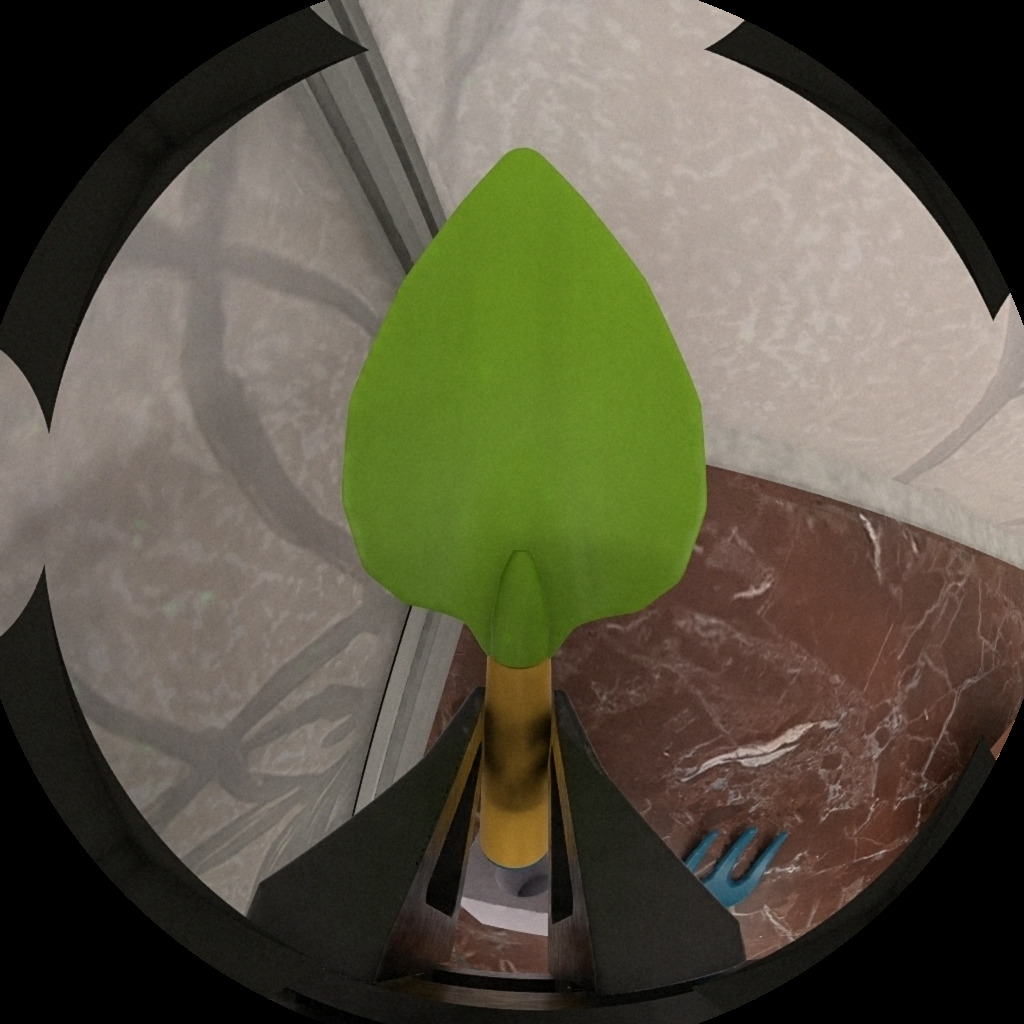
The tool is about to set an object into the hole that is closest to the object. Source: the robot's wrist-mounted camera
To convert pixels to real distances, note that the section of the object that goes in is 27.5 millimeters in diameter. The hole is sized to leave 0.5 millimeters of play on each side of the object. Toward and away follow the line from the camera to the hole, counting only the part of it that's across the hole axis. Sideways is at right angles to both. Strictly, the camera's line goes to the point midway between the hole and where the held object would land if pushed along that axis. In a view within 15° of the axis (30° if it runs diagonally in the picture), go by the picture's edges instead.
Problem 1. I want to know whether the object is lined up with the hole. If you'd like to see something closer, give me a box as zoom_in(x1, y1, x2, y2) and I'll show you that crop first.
zoom_in(330, 650, 620, 940)
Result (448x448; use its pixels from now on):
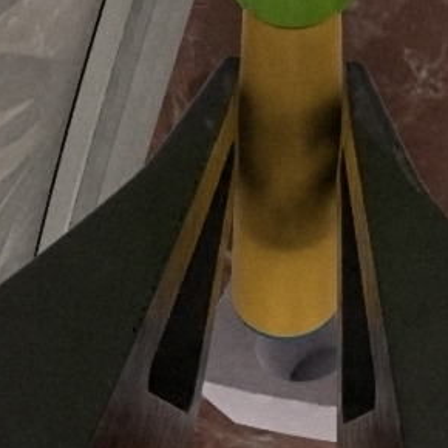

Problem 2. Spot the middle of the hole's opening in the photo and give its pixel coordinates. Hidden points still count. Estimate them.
[304, 340]

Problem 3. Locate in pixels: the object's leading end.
[285, 300]

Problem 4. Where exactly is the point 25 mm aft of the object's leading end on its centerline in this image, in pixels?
[286, 259]

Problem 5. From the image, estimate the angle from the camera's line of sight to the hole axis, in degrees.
28

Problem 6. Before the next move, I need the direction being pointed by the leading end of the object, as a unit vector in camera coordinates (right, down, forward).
[0.00, 0.97, 0.26]

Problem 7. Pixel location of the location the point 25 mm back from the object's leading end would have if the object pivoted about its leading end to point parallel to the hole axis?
[259, 254]

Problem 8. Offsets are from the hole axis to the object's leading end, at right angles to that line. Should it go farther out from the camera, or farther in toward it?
Farther in toward the camera, 3 mm.

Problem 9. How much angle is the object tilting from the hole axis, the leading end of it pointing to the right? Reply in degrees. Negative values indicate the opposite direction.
-11

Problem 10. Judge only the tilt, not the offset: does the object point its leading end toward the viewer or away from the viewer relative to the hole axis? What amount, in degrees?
10° away

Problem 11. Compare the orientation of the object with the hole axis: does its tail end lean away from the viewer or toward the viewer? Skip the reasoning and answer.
toward

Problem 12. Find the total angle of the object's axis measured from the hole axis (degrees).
15
